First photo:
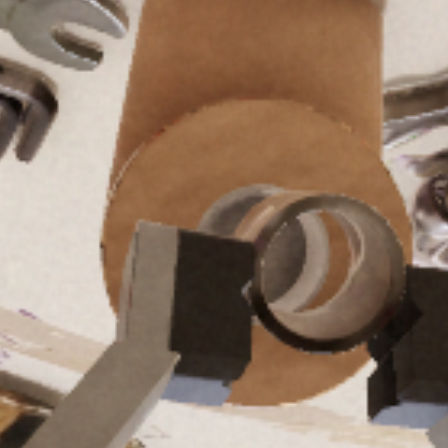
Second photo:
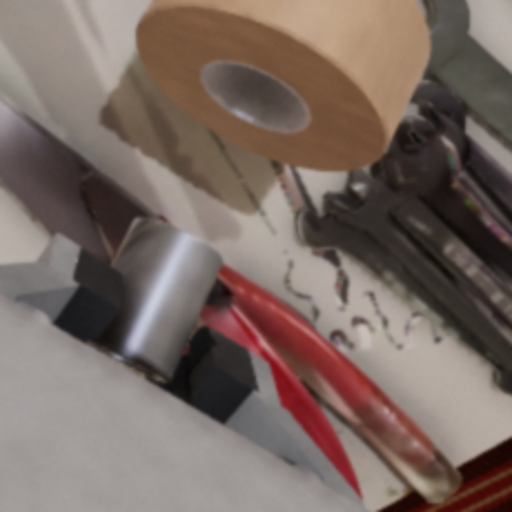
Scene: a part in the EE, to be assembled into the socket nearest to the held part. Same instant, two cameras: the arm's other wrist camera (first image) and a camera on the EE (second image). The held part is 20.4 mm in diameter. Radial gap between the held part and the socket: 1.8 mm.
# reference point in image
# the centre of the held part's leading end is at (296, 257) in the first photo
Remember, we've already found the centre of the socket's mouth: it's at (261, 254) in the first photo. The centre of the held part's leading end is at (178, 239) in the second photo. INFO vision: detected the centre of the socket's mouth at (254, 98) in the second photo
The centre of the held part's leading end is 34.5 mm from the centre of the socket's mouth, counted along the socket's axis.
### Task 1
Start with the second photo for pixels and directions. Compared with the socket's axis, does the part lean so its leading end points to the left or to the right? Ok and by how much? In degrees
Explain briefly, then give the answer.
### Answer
Leading end at (178, 239)
20 mm back along its center line: (136, 330)
If it were straight, that would be at (131, 327)
The difference has a component of 5.8 px to the right
At about 5.1 px/mm, that's 5.8 / 5.1 = 1.1 mm
Its tail end leans asin(1.1 / 20) = 3° that way, so its leading end points to the left
=> left, 3°
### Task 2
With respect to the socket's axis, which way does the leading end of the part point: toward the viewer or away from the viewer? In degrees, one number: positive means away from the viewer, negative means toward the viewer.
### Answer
0
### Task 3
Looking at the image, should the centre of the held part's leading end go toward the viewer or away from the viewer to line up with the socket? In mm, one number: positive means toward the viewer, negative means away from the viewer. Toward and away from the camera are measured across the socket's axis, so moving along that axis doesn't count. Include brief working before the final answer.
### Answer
Leading end at (178, 239), socket at (254, 98)
Gap along the axis ≈ 34.5 mm
Pushed straight in, it lands at (253, 102)
Its miss has a component of 4.1 px away from the viewer
Scale that way ≈ 2.02 px/mm
Offset = 4.1 / 2.02 = 2.0 mm
=> 2.0
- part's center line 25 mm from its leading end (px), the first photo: (325, 274)
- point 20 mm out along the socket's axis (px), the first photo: (281, 263)
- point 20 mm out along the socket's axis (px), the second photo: (211, 177)
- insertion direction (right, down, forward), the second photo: [0.48, -0.85, 0.24]
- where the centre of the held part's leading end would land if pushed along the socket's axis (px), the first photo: (258, 244)
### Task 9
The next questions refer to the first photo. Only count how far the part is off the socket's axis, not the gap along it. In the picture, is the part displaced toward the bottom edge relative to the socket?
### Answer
No
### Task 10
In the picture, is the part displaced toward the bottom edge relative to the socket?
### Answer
No
